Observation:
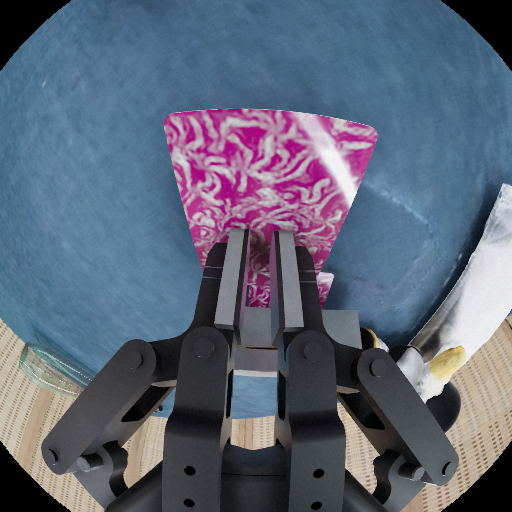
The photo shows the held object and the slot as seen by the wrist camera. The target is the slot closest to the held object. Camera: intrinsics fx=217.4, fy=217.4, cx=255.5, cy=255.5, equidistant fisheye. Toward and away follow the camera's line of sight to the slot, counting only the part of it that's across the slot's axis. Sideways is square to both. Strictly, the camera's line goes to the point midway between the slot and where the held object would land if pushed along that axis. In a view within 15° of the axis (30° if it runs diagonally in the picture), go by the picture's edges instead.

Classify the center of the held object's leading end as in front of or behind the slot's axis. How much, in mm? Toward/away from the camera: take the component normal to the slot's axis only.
behind, 20.3 mm

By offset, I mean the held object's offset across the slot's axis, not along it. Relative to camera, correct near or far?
Near

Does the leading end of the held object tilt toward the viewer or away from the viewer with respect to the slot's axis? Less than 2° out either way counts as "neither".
neither

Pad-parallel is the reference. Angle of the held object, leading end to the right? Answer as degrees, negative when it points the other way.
0
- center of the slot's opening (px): (295, 348)
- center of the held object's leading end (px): (259, 285)
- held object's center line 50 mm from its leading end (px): (265, 218)
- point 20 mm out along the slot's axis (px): (302, 340)
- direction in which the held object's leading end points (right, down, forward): [-0.03, 0.58, 0.81]
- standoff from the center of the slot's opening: 23.0 mm
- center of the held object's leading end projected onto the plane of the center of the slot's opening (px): (257, 303)
